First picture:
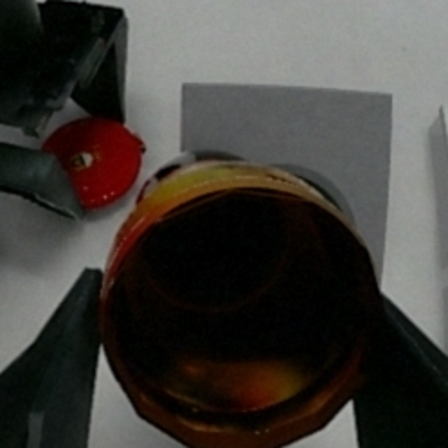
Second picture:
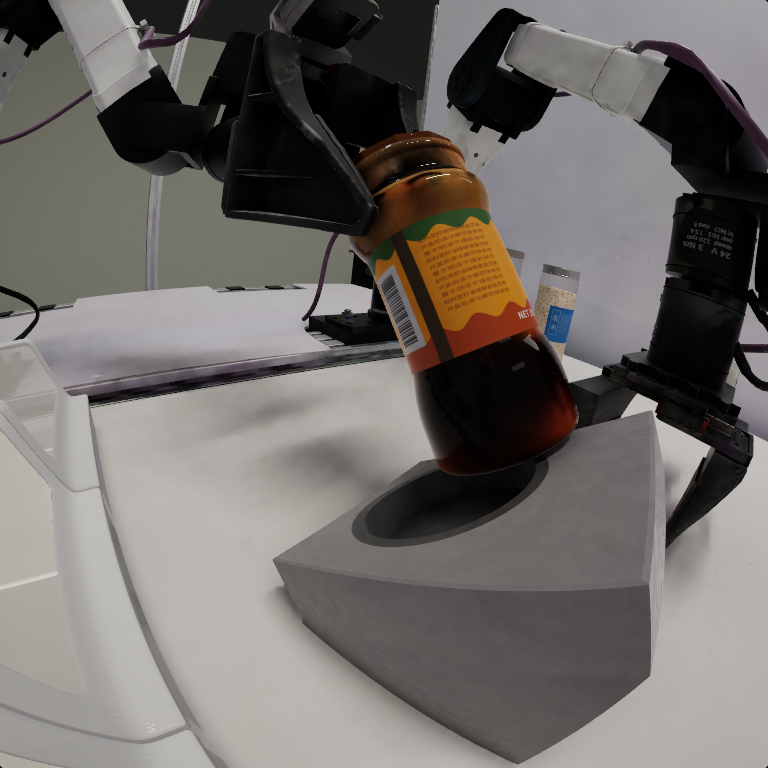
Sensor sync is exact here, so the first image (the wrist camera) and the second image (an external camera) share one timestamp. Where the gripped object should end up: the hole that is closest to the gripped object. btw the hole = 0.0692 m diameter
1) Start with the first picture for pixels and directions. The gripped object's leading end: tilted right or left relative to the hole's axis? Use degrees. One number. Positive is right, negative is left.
0
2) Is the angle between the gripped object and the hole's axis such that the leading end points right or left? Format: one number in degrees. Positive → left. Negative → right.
0
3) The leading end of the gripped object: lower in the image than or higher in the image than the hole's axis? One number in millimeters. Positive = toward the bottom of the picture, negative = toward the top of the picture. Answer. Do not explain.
-13.2
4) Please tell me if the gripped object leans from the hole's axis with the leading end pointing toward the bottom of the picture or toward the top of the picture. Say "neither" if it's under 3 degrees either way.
neither
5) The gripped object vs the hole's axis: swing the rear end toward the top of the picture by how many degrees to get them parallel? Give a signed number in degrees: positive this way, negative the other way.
1
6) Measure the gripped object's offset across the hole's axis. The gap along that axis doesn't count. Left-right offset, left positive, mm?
36.6 mm
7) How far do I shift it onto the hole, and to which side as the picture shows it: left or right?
36.6 mm to the right
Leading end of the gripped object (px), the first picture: (205, 219)
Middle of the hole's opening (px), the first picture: (281, 245)
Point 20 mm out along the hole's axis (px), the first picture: (290, 255)
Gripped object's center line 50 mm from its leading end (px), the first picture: (214, 242)
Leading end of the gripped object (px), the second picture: (510, 446)
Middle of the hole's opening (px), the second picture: (448, 491)
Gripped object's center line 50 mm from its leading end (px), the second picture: (471, 339)
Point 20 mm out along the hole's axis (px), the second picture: (430, 444)
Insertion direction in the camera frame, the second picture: [0.35, 0.94, 0.00]
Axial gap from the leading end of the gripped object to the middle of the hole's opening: 1.8 mm
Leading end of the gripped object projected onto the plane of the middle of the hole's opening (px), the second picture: (511, 450)
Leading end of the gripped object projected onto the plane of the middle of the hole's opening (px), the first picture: (205, 218)
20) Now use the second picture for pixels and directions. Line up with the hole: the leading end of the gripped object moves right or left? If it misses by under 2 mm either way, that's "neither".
Left
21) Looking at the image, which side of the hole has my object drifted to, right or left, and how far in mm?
Right, 30.1 mm
